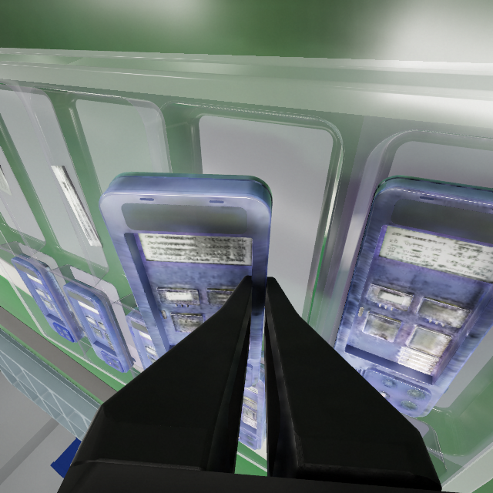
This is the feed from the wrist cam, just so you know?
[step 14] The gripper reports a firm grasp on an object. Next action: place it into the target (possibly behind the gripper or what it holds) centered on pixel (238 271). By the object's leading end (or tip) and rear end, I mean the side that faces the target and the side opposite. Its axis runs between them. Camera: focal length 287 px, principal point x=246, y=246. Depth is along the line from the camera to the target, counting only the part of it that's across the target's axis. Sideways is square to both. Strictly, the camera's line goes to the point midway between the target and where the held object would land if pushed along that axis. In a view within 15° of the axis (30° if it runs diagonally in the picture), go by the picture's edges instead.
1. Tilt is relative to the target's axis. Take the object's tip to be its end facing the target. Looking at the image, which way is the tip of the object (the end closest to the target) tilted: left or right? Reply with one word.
left
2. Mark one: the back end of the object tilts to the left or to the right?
right
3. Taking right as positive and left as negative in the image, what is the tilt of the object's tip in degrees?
-23°
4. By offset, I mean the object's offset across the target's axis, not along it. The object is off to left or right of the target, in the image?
Left
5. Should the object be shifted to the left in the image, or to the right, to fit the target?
It should be shifted to the right.
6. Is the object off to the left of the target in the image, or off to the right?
It's off to the left.
